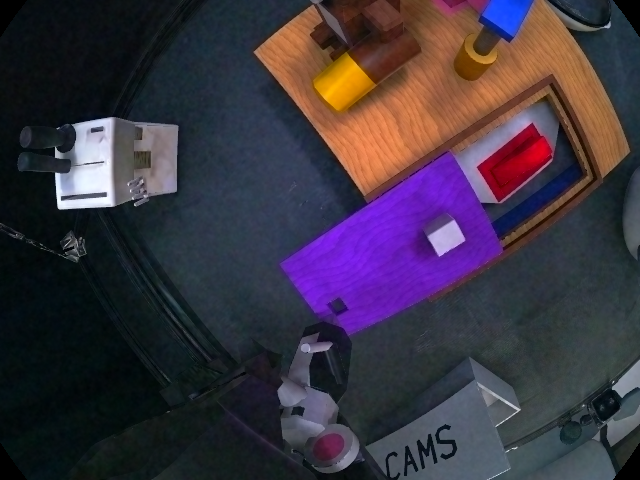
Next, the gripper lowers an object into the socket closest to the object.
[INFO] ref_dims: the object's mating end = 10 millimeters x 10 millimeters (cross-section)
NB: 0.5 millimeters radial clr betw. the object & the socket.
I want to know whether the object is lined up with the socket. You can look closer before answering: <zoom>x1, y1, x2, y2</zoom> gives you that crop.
<zoom>280, 260, 390, 370</zoom>
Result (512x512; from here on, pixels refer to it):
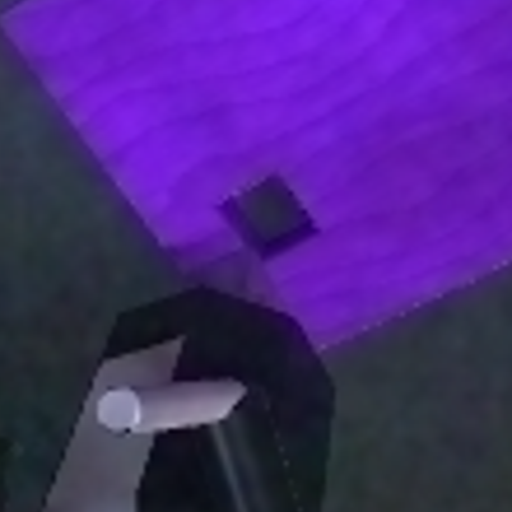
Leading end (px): (240, 274)
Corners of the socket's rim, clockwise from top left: (215, 204), (277, 173), (319, 232), (257, 262)
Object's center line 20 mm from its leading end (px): (218, 363)
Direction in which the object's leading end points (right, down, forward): [0.17, -0.26, 0.95]
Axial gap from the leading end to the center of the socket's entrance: 25.8 mm
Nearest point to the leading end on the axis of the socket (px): (225, 311)
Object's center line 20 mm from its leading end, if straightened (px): (200, 362)
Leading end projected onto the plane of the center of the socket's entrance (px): (280, 184)
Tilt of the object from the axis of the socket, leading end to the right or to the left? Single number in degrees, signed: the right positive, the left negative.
-6
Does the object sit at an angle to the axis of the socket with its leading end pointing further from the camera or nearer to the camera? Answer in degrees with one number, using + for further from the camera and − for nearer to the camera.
2
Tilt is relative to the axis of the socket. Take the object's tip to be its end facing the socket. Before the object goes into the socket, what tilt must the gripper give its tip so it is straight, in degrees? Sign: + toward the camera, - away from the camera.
+2°
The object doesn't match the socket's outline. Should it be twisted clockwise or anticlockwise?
anticlockwise
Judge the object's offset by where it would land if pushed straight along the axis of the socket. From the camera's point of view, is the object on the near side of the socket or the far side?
The near side.
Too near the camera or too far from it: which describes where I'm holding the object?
Too near the camera.
